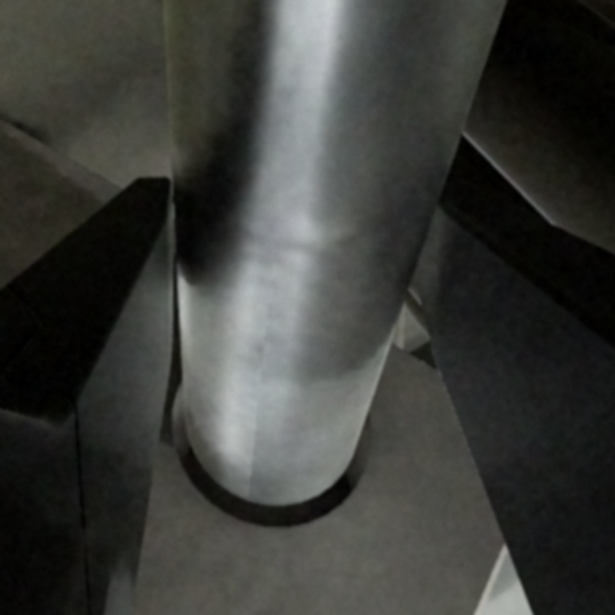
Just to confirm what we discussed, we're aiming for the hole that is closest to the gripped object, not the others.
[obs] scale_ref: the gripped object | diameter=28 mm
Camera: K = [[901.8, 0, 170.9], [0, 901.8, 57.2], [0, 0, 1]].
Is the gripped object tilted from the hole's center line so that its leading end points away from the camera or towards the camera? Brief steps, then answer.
If it were straight, the gripped object would be seen about 24° from end-on
It's seen about 21° from end-on
Its tail end leans 24 - 21 = 3° towards the camera, so its leading end points away from the camera
=> away
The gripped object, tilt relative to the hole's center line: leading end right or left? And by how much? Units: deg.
1° left
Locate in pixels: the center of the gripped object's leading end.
[270, 415]
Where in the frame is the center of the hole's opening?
[270, 421]
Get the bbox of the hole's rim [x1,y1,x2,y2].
[172, 330, 370, 527]
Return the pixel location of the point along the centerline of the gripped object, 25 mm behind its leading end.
[279, 349]
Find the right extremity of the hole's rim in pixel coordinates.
[371, 436]
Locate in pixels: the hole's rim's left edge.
[173, 406]
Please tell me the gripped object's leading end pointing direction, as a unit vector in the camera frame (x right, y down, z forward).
[0.03, 0.67, 0.74]
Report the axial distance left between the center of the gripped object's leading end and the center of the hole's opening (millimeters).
1.5
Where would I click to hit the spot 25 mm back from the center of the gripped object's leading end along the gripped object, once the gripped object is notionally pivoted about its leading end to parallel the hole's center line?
[277, 340]
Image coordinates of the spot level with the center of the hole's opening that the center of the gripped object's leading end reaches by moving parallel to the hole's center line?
[270, 419]
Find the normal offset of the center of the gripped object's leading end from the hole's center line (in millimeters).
0.3
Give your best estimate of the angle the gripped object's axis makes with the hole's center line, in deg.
3
